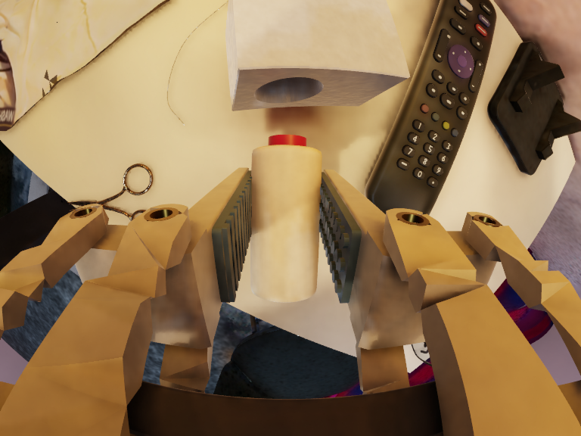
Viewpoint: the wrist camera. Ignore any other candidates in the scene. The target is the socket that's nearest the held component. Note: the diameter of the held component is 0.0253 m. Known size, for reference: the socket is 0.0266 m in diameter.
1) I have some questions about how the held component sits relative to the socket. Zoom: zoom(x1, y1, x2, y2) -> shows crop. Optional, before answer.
zoom(110, 20, 430, 340)
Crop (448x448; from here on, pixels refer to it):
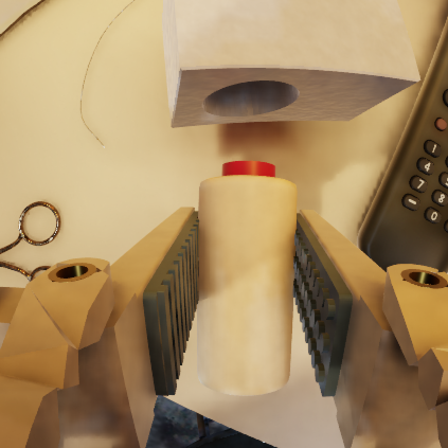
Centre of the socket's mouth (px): x=250, y=100
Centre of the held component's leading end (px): x=248, y=166
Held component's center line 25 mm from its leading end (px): x=246, y=262
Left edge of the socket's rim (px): x=202, y=108
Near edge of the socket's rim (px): x=248, y=81
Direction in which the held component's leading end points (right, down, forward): [0.03, -0.99, -0.10]

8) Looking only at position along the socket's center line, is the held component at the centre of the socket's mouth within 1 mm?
No
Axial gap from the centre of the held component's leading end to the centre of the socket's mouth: 0.019 m
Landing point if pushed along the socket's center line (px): x=239, y=99
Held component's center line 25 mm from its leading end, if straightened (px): x=261, y=261

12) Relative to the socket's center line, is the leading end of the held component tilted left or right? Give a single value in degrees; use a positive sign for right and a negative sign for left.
9

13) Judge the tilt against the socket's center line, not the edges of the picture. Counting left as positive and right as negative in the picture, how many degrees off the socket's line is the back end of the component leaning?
9°
